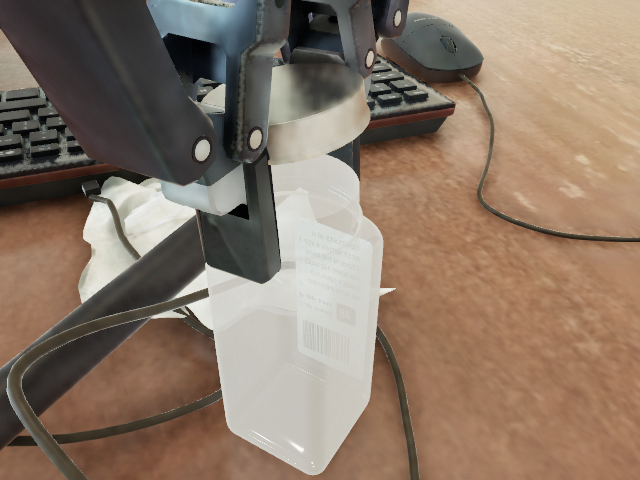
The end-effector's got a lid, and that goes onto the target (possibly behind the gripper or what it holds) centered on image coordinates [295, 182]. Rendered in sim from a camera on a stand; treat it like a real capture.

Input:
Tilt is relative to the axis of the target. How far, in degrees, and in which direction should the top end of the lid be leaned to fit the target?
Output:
10° to the right
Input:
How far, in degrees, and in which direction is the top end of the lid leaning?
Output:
10° to the left
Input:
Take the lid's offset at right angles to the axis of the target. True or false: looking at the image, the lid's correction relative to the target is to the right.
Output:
True
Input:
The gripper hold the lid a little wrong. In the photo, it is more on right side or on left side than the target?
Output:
Left side
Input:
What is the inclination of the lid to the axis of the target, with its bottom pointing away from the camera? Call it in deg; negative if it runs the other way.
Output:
-5
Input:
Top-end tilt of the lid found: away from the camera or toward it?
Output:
The top end is tilted 5° away from the camera.
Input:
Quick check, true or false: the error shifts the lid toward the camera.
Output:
False
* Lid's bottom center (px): (287, 128)
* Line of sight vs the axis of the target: 58°
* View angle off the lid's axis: 68°
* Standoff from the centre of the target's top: 14.8 mm
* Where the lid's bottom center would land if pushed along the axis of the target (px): (288, 174)
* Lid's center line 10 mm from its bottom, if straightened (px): (287, 93)
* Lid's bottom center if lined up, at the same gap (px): (295, 134)
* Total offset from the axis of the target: 4.4 mm
